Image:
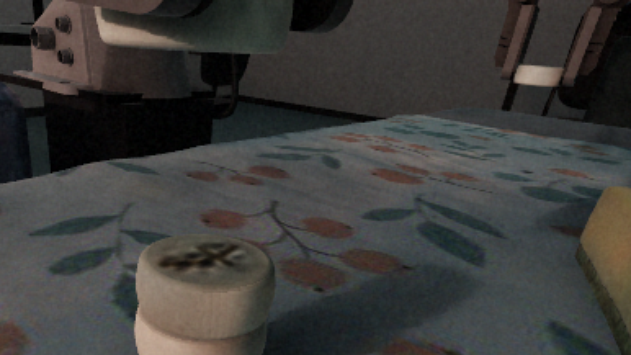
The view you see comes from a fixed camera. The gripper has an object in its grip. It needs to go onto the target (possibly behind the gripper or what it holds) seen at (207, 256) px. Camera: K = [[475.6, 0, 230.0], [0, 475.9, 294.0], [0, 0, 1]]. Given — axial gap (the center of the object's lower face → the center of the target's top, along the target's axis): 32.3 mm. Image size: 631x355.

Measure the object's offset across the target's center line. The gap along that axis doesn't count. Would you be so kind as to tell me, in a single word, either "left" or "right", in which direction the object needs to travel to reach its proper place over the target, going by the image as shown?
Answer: right
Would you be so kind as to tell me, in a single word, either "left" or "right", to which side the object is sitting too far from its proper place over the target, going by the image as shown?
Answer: left
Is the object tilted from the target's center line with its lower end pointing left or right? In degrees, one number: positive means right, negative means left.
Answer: 2
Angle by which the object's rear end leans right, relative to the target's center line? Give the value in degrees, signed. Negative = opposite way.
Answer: -2
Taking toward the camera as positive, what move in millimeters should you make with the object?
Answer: -6 mm
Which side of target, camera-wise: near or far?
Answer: Near.
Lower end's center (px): (194, 49)
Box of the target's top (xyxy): [139, 232, 274, 288]
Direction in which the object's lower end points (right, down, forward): [-0.04, 0.88, 0.47]
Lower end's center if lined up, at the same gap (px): (220, 50)
